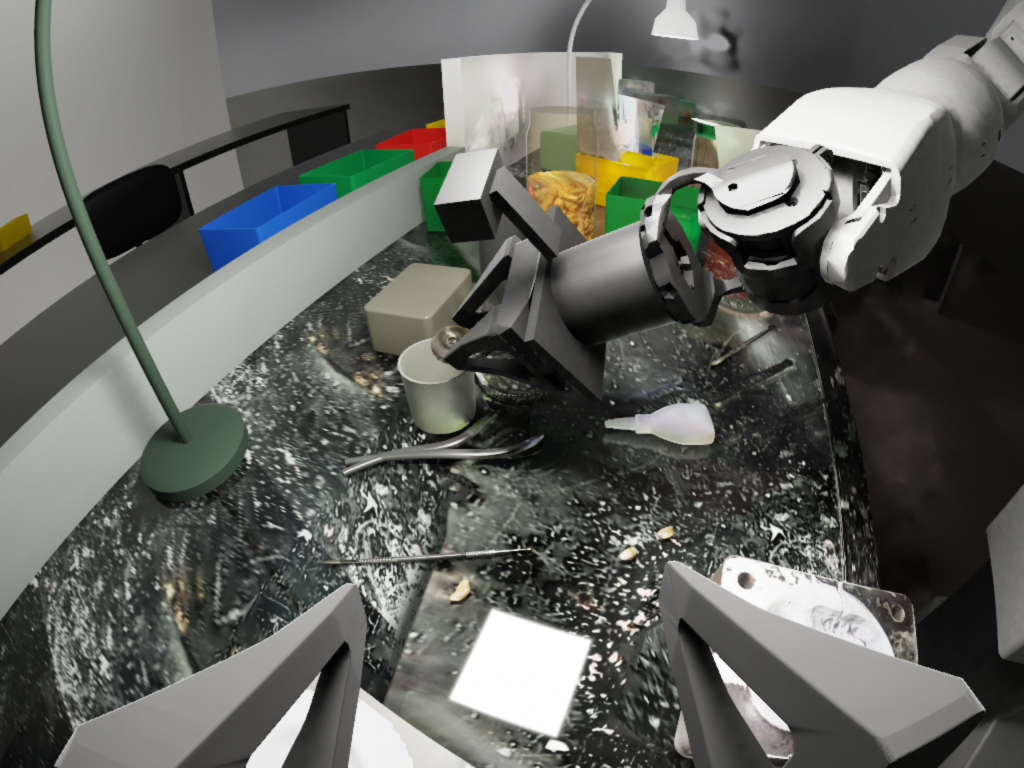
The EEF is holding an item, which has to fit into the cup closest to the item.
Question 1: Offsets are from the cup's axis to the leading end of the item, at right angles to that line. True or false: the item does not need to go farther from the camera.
False
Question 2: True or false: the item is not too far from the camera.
True
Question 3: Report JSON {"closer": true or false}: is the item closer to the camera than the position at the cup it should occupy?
{"closer": true}
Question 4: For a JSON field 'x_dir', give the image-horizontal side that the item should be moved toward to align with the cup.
left
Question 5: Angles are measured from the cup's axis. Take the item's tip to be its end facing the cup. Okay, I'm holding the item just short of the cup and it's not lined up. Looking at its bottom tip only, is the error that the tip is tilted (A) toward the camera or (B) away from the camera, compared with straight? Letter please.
B
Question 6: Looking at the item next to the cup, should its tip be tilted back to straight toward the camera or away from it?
Its tip should be tilted back toward the camera.
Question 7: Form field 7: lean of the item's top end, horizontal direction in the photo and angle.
Left, 4°
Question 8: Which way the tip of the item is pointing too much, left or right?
It points too much to the right.
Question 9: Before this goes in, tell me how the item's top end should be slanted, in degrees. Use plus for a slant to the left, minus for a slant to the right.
-4°
